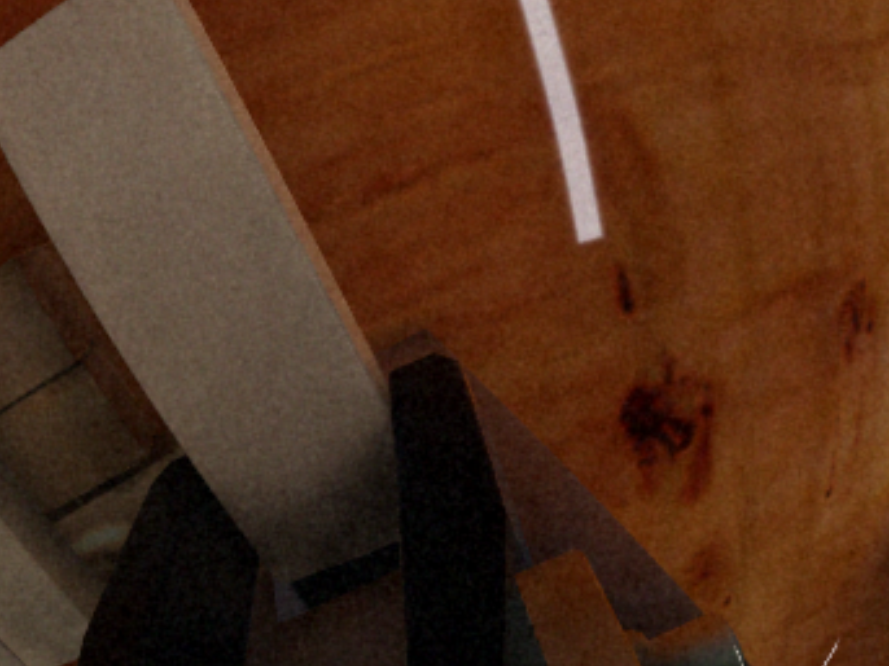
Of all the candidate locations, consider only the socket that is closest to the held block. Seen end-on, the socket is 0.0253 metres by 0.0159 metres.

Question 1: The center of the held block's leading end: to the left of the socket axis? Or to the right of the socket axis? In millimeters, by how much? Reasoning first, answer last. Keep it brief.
Leading end at (358, 524), socket at (348, 554)
Gap along the axis ≈ 5.7 mm
Pushed straight in, it lands at (374, 552)
Its miss has a component of 23.2 px to the right
Scale that way ≈ 6.76 px/mm
Offset = 23.2 / 6.76 = 3.4 mm
Answer: right, 3.4 mm
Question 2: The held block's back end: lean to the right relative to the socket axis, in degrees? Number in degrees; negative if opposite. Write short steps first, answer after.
Leading end at (358, 524)
50 mm back along its center line: (169, 201)
If it were straight, that would be at (174, 198)
The difference has a component of 6.0 px to the left
At about 8.75 px/mm, that's 6.0 / 8.75 = 0.7 mm
Its back end leans asin(0.7 / 50) = 1° that way, so its leading end points to the right
Answer: -1
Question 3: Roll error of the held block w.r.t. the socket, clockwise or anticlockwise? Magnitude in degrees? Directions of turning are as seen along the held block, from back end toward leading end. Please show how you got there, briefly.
Across its leading end, its midline runs from (283, 554) to (436, 491)
Matched to the socket, that would run from (283, 561) to (434, 485)
So it's rolled about 8° clockwise
Answer: clockwise, 8°
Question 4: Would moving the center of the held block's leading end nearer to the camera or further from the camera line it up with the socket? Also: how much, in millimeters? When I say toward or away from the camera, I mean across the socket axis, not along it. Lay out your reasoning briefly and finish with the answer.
Leading end at (358, 524), socket at (348, 554)
Gap along the axis ≈ 5.7 mm
Pushed straight in, it lands at (374, 552)
Its miss has a component of 10.9 px nearer to the camera
Scale that way ≈ 4.04 px/mm
Offset = 10.9 / 4.04 = 2.7 mm
Answer: further, 2.7 mm
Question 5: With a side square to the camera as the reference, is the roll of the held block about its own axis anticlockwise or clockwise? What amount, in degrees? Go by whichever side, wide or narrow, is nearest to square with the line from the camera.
clockwise, 16°
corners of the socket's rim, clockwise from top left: (271, 558), (411, 490), (440, 547), (277, 623)
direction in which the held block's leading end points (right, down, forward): [0.43, 0.82, 0.38]
